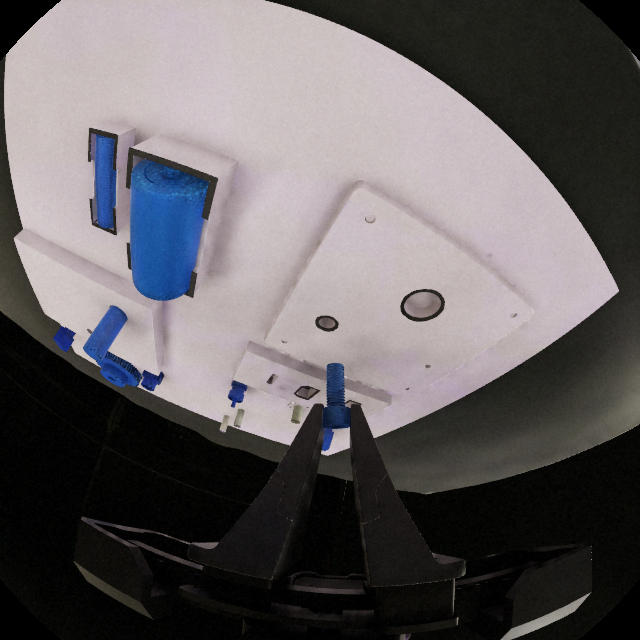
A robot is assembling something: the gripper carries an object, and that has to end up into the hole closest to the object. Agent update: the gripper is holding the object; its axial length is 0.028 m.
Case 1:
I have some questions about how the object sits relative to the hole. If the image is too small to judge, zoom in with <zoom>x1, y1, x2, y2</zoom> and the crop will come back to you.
<zoom>300, 290, 460, 450</zoom>
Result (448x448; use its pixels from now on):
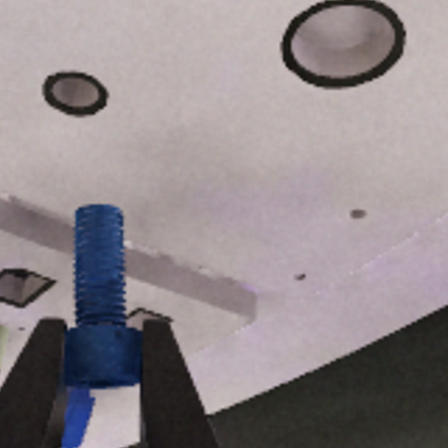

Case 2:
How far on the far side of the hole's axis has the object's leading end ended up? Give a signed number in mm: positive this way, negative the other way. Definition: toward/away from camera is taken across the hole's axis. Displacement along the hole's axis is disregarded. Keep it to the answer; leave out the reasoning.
-0.9

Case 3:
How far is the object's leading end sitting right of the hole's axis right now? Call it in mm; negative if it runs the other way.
7.3

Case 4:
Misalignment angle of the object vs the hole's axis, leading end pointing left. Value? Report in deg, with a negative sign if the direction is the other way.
9

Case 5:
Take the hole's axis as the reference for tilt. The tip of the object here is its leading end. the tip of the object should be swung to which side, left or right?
right

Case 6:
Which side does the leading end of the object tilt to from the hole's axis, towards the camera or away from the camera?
Towards

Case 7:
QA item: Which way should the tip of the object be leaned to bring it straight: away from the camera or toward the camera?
The tip should be leaned 10° away from the camera.

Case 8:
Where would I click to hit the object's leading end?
[99, 213]

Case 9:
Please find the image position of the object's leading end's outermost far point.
[96, 222]

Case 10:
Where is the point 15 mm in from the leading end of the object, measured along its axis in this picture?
[100, 301]

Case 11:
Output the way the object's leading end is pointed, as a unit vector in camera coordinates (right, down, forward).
[0.00, -0.86, 0.51]

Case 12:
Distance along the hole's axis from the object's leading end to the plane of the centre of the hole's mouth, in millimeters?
25.2 mm

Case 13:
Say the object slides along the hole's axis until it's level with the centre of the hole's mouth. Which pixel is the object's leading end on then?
[114, 97]

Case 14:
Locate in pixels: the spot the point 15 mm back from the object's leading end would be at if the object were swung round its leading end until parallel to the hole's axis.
[87, 294]
